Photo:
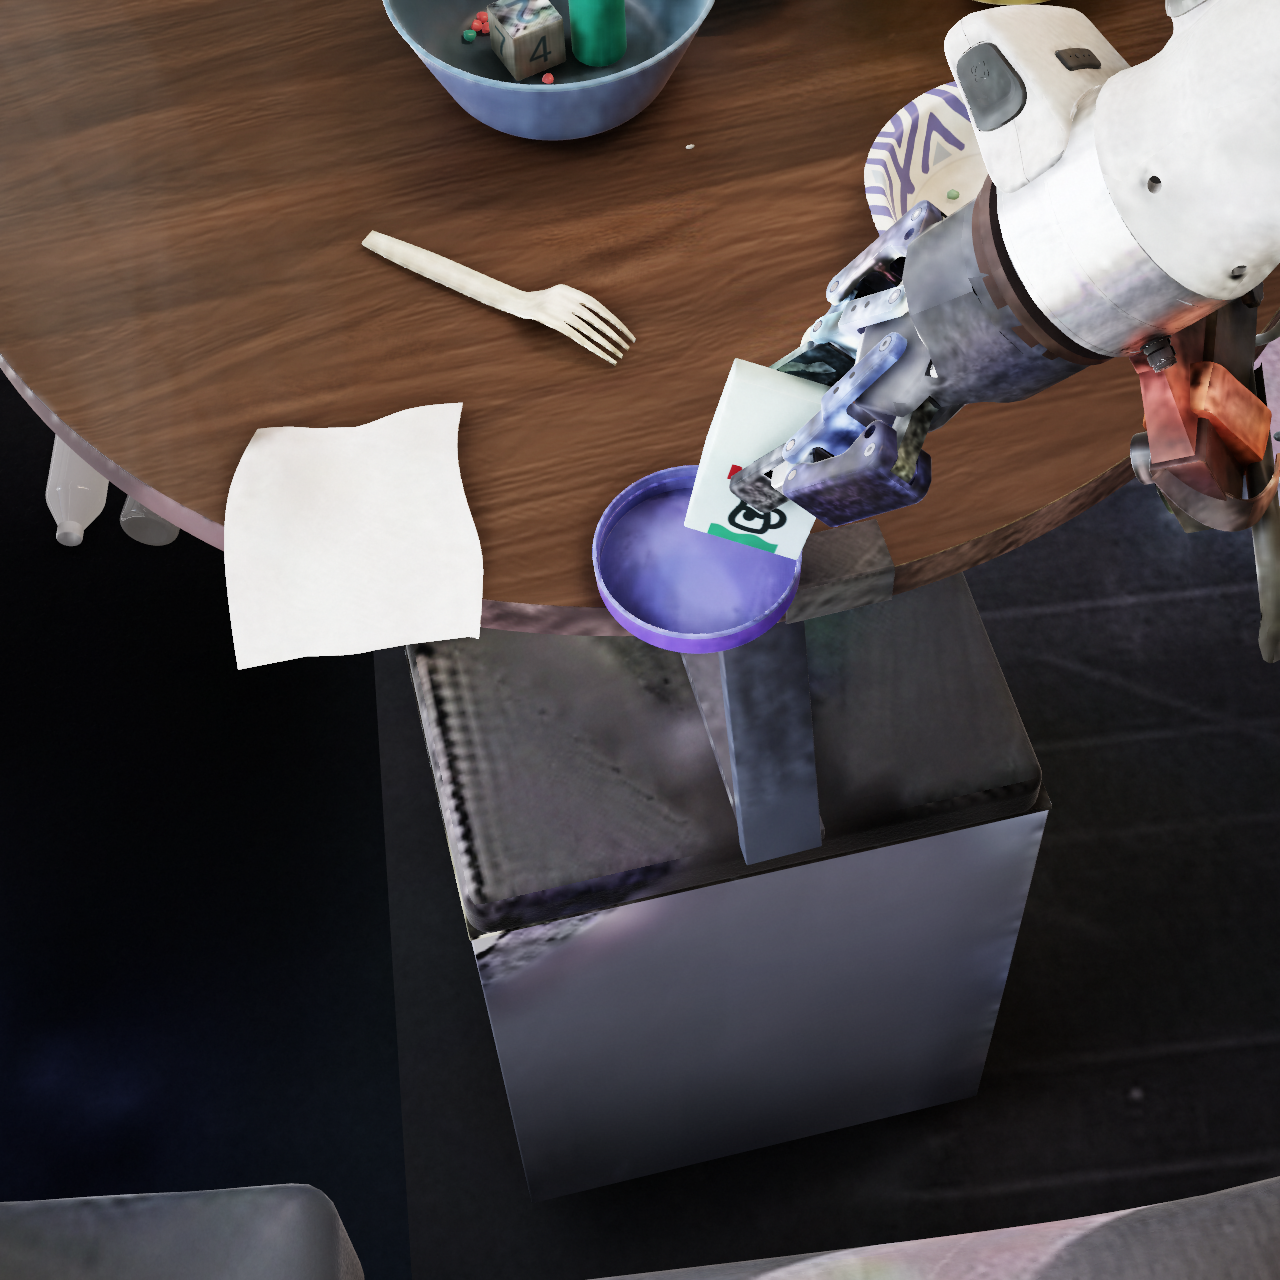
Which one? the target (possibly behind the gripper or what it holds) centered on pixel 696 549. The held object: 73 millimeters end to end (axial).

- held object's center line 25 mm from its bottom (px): (764, 463)
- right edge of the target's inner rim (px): (799, 549)
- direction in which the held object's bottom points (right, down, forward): [-0.19, 0.53, 0.83]
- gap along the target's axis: 39.0 mm
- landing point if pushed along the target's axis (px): (750, 550)
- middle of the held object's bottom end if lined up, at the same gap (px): (695, 497)
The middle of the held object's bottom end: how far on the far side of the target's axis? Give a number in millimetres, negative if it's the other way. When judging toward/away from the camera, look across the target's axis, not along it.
-0.6
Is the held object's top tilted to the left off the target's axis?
no
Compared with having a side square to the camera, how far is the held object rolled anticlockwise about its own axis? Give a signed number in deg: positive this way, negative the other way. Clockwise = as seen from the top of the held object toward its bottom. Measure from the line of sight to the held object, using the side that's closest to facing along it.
6
